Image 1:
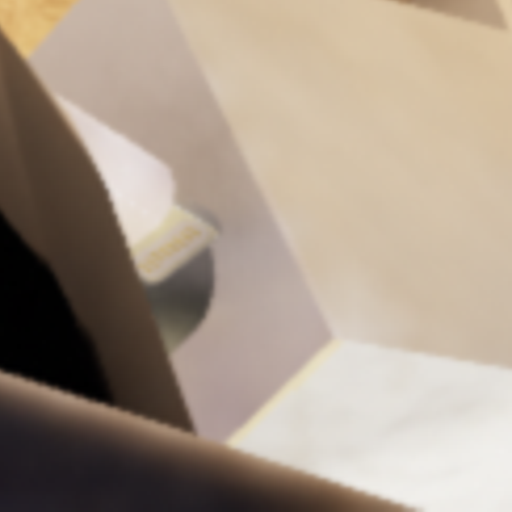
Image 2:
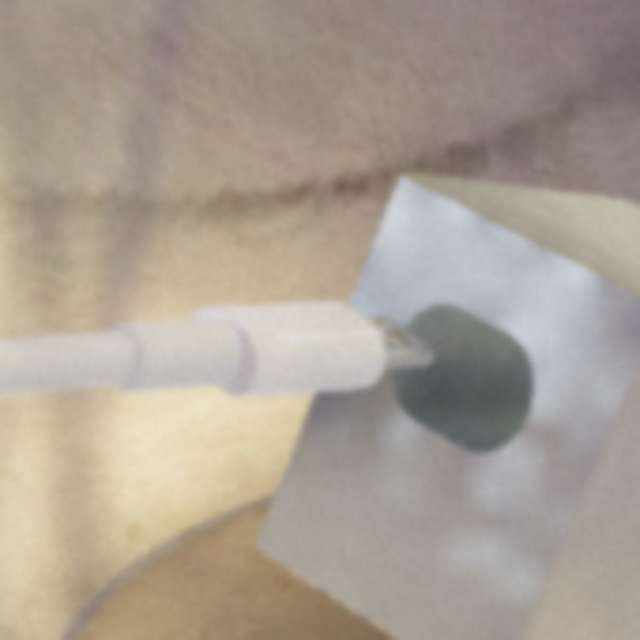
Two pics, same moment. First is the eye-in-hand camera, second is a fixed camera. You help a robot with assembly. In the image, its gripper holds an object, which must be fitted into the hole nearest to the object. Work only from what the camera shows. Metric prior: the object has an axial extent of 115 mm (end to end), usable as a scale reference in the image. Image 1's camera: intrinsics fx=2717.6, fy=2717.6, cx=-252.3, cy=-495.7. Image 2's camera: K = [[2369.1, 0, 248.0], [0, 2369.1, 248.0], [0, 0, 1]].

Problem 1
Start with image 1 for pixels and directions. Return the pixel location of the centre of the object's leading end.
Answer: [188, 254]
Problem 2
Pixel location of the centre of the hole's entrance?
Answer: [144, 290]
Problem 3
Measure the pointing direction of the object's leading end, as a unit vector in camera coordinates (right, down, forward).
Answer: [0.70, 0.52, 0.49]
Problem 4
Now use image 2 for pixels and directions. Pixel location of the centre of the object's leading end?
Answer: [412, 340]
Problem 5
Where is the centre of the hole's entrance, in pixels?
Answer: [461, 378]
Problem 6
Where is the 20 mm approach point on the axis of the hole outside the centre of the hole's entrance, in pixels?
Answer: [318, 379]
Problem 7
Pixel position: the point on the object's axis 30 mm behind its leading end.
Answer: [103, 353]
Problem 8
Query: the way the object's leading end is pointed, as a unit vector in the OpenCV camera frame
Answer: [0.77, -0.01, 0.63]
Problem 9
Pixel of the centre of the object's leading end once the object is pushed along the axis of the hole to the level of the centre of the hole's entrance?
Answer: [416, 340]
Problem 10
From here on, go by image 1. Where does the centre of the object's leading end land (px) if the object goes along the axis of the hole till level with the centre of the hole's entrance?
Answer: [195, 255]
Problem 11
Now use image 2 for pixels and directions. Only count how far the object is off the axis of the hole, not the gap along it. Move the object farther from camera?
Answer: No
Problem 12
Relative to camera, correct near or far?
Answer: Near
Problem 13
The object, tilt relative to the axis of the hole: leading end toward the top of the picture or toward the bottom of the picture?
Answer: Up
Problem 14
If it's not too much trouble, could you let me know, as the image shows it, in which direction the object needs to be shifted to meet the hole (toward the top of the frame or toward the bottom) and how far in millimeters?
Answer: Toward the bottom of the frame, 2.9 mm
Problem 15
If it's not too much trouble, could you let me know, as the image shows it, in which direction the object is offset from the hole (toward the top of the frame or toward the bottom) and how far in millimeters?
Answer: Toward the top of the frame, 2.9 mm
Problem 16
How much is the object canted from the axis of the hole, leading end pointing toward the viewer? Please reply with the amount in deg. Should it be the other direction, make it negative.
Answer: 15
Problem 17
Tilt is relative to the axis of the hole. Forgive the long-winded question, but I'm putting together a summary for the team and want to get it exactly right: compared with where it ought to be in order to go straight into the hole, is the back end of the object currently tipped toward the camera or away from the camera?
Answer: Away
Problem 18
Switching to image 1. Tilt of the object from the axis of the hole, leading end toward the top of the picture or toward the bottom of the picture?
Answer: Down
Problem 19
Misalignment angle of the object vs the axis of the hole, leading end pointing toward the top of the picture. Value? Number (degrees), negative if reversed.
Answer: -15
